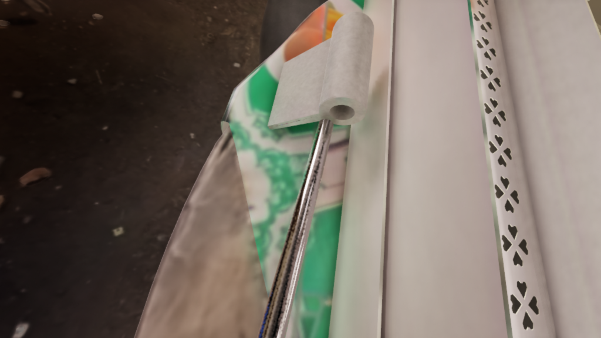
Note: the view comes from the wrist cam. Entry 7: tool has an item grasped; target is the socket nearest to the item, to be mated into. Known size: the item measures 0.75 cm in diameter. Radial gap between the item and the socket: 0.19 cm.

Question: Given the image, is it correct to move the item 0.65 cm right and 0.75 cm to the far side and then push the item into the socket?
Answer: Not yet. That move goes the wrong way. Swing the item's tail end 3° right and 14° to the far side, pivoting on its leading end. Move the item 0.65 cm right and 0.75 cm to the near side. Then slide it straight in.

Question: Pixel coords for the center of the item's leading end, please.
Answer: [326, 124]

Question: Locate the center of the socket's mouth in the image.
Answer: [341, 112]

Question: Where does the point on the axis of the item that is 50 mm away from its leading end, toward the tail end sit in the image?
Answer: [300, 222]

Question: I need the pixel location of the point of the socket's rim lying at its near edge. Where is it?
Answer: [343, 104]

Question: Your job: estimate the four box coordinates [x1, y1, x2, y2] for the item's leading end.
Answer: [318, 118, 333, 130]

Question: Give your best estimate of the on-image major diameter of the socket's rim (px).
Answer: 25 px

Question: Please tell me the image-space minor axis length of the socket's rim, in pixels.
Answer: 15 px

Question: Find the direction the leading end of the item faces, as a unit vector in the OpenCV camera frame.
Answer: [0.25, -0.83, 0.50]

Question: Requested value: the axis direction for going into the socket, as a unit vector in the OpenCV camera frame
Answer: [0.18, -0.94, 0.29]

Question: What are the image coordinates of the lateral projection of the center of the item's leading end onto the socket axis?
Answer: [341, 117]

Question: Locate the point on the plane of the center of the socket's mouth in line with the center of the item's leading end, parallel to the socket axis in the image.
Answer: [326, 120]
